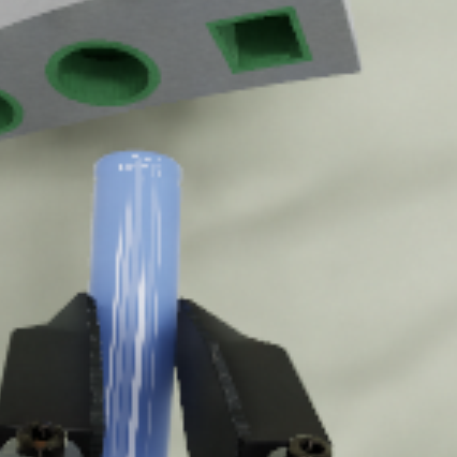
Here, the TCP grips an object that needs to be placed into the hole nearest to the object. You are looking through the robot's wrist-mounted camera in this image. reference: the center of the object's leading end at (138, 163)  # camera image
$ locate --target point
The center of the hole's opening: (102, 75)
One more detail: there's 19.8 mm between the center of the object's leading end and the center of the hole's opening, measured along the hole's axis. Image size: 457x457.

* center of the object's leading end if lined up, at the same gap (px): (97, 154)
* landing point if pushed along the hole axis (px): (141, 85)
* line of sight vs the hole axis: 54°
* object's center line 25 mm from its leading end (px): (133, 283)
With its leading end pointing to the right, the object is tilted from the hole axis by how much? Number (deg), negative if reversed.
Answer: -1
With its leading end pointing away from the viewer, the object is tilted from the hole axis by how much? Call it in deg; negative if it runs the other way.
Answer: -10
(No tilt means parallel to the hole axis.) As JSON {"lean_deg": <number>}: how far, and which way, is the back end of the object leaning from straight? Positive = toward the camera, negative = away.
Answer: {"lean_deg": -10}
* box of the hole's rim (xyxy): [55, 46, 149, 101]
